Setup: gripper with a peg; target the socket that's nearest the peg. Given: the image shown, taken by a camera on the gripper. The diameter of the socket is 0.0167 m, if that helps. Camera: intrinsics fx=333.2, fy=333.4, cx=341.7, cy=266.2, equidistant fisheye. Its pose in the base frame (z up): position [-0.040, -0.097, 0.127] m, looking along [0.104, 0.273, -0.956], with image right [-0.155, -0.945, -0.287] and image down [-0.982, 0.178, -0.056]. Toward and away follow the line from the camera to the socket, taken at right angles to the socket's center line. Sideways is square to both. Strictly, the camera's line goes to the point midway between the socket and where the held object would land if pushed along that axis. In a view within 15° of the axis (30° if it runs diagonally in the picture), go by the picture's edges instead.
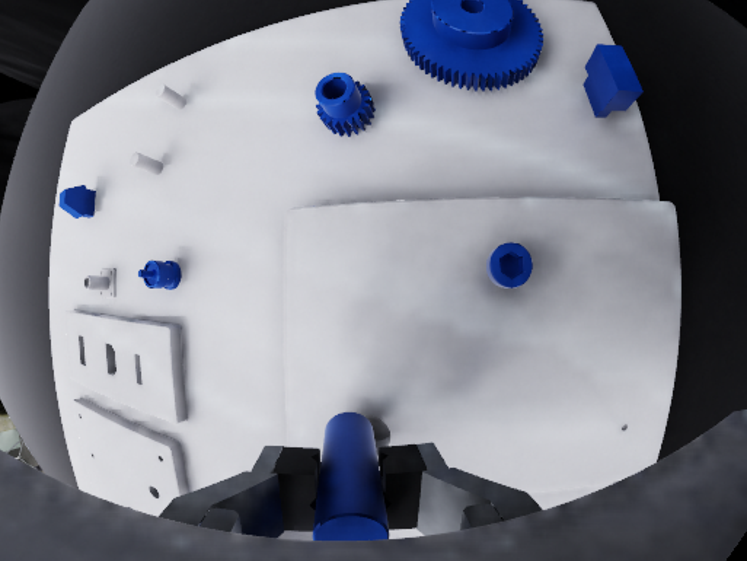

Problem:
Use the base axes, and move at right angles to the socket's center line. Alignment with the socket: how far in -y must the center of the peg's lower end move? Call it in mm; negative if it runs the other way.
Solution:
4
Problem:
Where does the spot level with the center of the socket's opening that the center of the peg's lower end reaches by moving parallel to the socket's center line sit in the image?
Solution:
[353, 424]
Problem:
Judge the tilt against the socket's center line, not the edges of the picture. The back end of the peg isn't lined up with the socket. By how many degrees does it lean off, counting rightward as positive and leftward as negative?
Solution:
+17°
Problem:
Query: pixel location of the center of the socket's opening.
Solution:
[366, 436]
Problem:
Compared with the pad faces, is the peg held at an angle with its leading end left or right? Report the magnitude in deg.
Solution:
0°
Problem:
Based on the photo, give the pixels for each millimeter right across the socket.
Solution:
2.8
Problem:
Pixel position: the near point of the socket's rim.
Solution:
[378, 418]
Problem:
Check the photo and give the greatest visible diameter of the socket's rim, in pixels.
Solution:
47 px
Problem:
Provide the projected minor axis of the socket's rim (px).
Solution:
41 px
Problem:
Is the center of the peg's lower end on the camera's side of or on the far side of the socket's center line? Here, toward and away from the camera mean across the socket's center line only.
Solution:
camera's side
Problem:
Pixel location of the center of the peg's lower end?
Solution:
[348, 432]
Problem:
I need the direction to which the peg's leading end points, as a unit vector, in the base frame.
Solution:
[0.13, 0.26, -0.96]
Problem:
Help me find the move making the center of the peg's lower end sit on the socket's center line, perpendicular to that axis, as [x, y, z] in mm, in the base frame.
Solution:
[-4.9, -4.0, 0.0]
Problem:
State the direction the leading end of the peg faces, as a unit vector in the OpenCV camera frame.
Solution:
[0.01, -0.02, 1.00]
